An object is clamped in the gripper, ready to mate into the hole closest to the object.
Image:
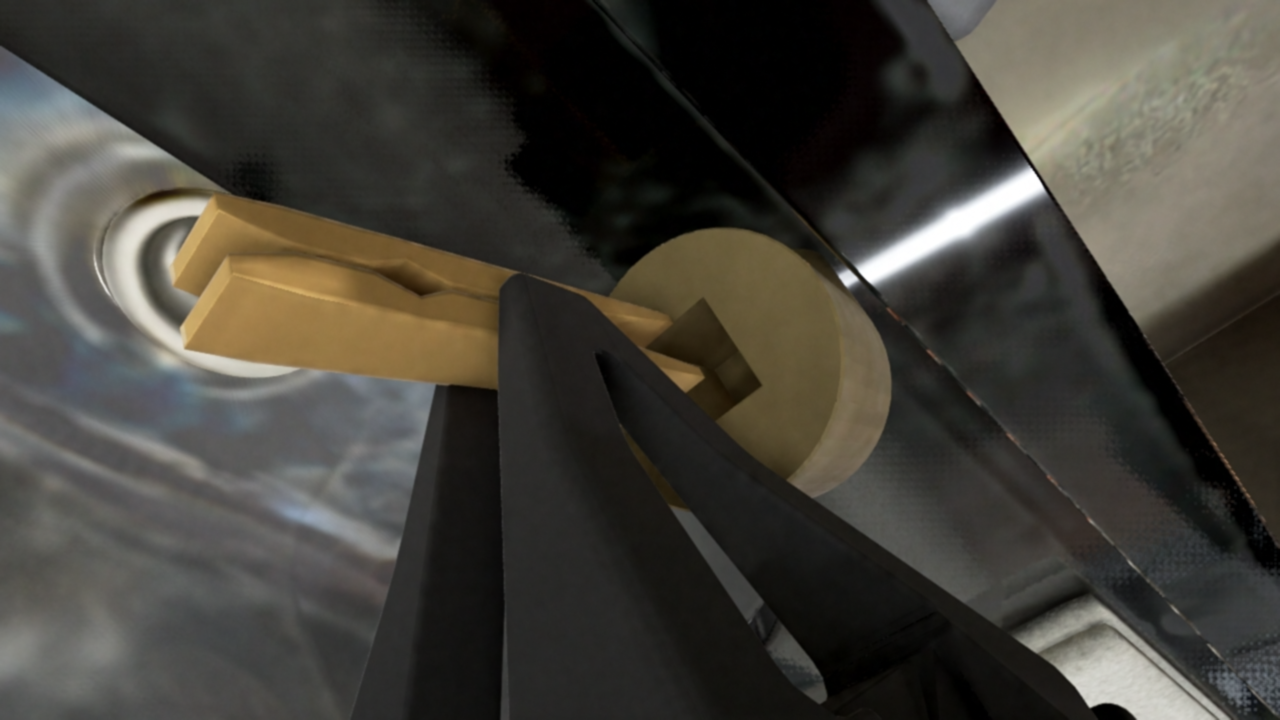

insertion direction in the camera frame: [0.54, 0.14, 0.83]
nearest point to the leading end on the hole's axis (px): (695,365)
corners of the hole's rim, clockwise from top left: (641,349), (703,296), (762,385), (693,437)

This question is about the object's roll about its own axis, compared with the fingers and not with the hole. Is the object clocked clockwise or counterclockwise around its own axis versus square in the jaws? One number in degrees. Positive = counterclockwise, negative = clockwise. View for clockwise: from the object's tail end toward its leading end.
-1.2
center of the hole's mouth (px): (698,366)

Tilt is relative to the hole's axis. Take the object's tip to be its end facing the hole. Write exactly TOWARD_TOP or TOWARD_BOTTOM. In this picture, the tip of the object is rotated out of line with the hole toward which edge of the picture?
TOWARD_TOP

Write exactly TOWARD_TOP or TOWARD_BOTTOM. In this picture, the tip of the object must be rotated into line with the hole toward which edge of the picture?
TOWARD_BOTTOM
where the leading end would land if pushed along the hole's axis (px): (669,362)

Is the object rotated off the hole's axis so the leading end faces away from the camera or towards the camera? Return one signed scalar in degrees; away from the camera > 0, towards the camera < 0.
-1.6
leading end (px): (666,361)
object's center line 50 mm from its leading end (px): (453,319)
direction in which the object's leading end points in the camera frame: [0.57, 0.11, 0.81]

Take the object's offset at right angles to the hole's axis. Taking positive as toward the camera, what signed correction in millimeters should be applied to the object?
+6 mm

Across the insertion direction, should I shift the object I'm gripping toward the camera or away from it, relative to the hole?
I should shift it toward the camera.
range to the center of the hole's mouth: 11.9 cm
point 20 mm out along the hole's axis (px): (640,350)
